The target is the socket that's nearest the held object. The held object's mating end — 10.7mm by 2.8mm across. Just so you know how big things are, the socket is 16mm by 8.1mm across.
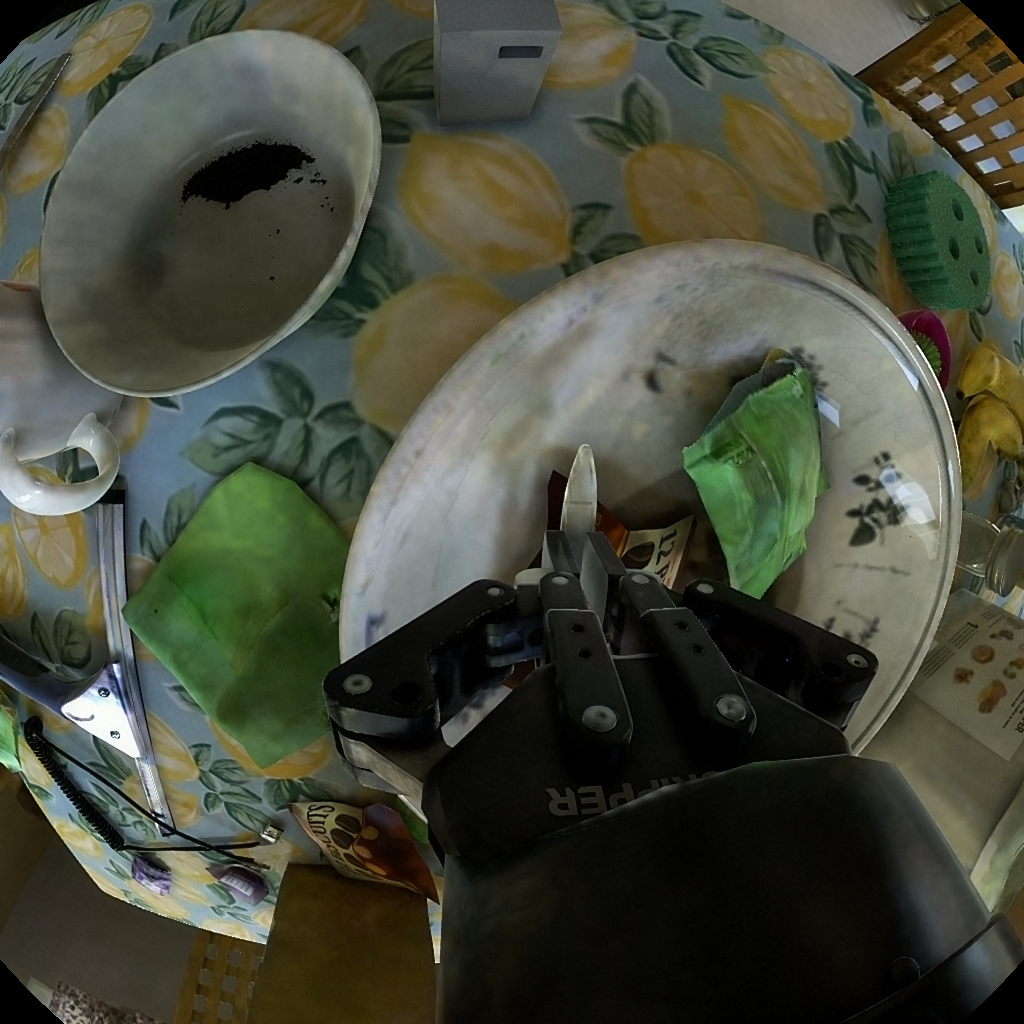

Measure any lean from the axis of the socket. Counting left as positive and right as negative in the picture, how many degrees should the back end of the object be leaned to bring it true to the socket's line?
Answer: -11.5°

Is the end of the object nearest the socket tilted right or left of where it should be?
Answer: right

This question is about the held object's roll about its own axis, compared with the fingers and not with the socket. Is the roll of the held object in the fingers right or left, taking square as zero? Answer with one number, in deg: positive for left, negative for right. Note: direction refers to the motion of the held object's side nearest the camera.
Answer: -0.7

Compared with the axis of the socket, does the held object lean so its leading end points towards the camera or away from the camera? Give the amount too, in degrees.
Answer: Towards, 2.2 deg

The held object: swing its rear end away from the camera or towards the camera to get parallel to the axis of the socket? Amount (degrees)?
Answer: Towards, 2.2 deg

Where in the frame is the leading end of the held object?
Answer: [585, 444]

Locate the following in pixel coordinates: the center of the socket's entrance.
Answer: [520, 52]

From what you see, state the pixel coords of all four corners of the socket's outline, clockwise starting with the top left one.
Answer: [500, 46], [544, 46], [539, 58], [497, 58]

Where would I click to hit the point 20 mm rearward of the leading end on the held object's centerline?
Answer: [580, 500]

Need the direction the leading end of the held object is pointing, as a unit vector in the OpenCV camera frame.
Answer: [0.05, -0.93, -0.36]

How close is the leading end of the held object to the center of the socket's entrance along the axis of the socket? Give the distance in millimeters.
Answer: 152.3 mm

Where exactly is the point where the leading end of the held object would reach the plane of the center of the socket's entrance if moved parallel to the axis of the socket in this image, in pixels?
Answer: [521, 52]
